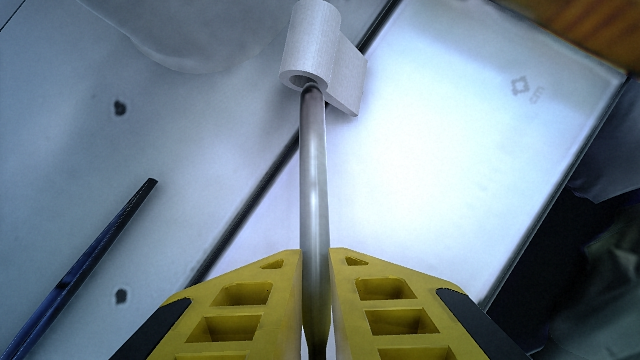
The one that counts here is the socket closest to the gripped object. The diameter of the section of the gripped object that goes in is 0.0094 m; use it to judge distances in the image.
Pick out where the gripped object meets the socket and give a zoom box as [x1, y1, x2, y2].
[250, 40, 370, 160]
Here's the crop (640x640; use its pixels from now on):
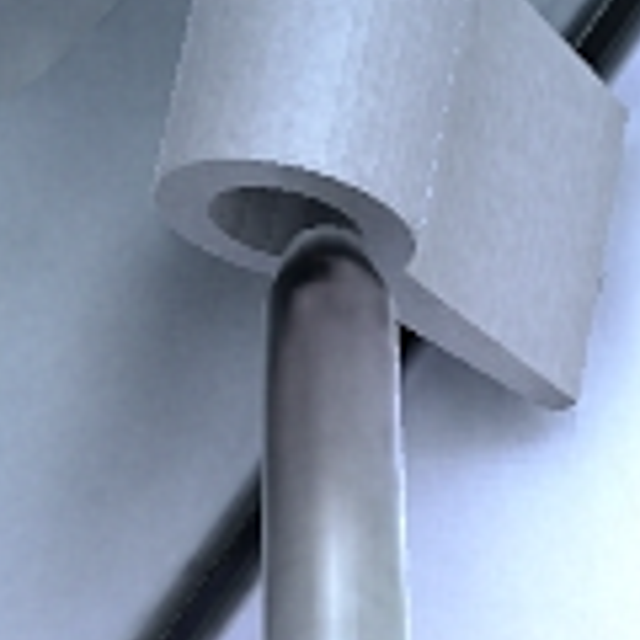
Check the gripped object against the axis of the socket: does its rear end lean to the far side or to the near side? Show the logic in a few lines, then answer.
If it were straight, the gripped object would be seen about 67° from end-on
It's seen about 49° from end-on
Its rear end leans 67 - 49 = 18° to the near side, so its leading end points to the far side
Final answer: near side
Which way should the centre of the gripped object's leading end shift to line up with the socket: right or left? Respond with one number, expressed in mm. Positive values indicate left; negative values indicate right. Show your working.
Leading end at (327, 254), socket at (285, 225)
Gap along the axis ≈ 1.5 mm
Pushed straight in, it lands at (331, 234)
Its miss has a component of 46.9 px right
Scale that way ≈ 13.75 px/mm
Offset = 46.9 / 13.75 = 3.4 mm
Final answer: +3.4
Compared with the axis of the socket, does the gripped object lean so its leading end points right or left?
left
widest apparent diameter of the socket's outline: 161 px
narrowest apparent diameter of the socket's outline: 67 px
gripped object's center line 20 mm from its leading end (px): (333, 484)
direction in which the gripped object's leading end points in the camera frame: [-0.03, -0.91, 0.42]
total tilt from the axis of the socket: 21°
